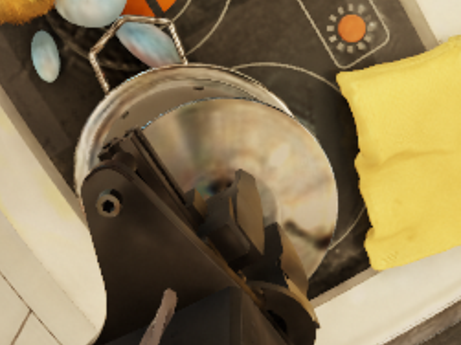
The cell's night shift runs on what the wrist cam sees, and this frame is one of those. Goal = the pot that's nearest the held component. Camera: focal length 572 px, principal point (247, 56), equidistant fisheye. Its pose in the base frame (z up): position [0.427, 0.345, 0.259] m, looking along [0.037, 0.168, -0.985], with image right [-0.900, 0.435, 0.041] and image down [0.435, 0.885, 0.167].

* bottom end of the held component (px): (223, 217)
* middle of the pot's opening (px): (192, 184)
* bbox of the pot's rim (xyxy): [89, 82, 297, 273]
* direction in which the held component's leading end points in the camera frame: [-0.23, -0.06, 0.97]
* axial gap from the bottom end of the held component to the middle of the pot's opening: 46.9 mm
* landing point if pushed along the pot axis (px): (223, 168)

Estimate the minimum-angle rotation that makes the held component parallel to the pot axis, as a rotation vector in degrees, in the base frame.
[0, 13, 0]

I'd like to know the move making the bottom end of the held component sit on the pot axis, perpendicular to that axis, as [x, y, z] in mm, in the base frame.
[14.8, 0.7, 0.0]

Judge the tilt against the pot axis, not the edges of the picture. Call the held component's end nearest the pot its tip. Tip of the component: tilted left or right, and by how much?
Left by 10°

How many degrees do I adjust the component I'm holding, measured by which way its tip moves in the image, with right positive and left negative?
10°

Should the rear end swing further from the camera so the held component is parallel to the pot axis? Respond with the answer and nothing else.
yes

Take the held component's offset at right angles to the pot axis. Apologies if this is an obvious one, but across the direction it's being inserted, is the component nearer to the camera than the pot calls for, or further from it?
nearer

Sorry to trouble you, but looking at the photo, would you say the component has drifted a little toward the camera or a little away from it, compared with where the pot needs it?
toward
